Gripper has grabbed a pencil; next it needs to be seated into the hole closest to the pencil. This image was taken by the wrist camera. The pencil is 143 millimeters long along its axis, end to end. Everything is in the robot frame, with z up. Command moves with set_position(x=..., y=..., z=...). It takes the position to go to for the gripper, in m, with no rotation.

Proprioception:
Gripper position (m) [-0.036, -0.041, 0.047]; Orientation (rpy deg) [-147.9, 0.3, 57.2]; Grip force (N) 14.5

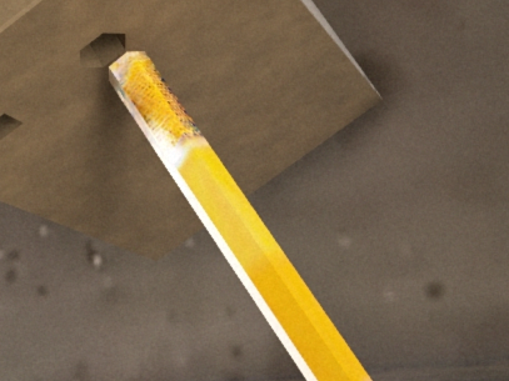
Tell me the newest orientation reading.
[-147.9, 0.3, 57.2]

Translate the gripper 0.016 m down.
set_position(x=-0.036, y=-0.041, z=0.031)
